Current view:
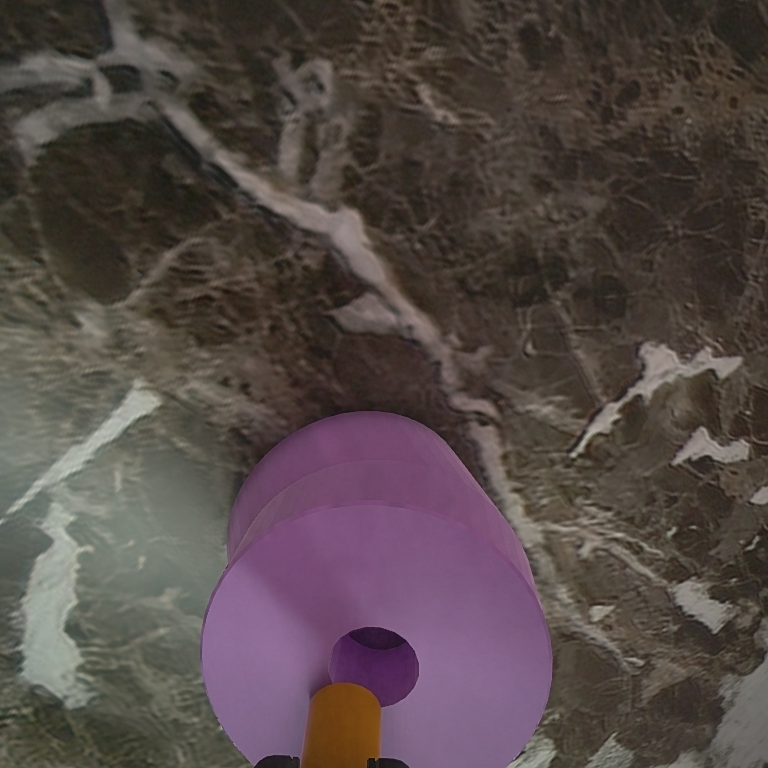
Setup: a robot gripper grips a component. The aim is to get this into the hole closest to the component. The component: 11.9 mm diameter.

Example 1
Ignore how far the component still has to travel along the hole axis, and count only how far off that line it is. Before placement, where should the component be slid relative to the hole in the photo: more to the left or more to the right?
It should be slid more to the right.
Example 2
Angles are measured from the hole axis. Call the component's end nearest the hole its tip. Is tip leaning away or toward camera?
toward
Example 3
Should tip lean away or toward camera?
away
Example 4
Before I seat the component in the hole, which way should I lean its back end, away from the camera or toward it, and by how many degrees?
Toward the camera, by 5 degrees.
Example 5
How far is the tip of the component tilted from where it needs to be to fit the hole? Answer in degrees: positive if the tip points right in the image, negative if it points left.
-3°
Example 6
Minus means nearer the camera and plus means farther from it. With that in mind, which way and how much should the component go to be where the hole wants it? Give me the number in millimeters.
-7.5 mm
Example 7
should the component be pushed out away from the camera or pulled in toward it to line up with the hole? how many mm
pulled in toward the camera, 7.5 mm
